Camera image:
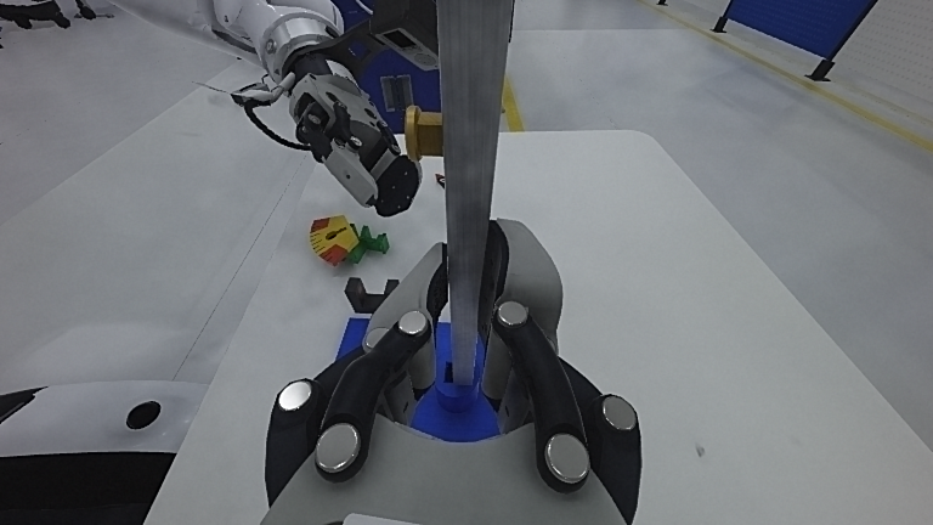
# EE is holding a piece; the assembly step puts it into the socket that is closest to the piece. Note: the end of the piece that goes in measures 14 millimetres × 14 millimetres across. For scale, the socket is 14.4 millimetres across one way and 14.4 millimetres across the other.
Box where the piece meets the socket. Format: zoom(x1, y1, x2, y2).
zoom(390, 300, 520, 430)
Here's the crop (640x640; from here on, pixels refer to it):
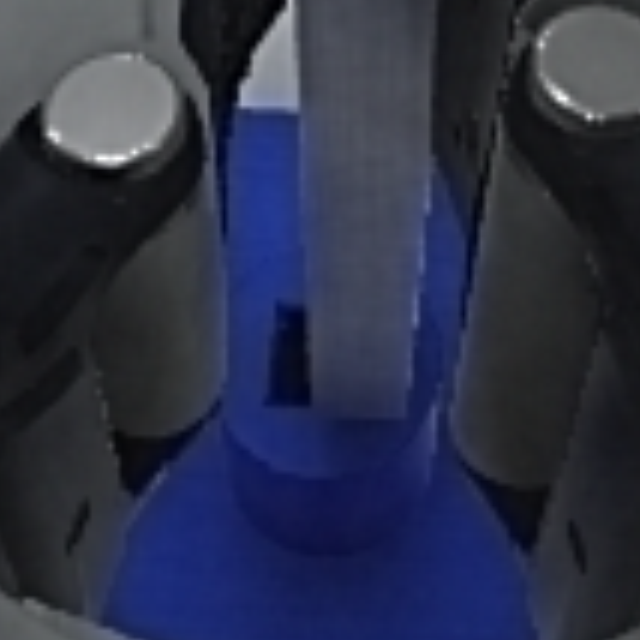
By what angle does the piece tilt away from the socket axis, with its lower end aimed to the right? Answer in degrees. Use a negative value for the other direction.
-1
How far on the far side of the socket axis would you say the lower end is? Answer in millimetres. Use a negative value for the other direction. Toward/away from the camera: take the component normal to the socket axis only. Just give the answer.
-2.9
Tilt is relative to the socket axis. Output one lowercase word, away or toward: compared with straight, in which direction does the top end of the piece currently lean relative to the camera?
toward
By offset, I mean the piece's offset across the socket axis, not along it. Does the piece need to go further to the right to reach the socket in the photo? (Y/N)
N
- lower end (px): (360,371)
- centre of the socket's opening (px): (323,356)
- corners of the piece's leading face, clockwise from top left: (316,323), (407,327), (405,421), (311,417)
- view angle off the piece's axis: 19 deg
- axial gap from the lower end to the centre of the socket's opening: 0.9 mm
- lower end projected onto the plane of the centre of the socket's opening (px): (360,373)
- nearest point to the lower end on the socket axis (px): (323,354)
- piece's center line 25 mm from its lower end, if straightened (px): (359,303)
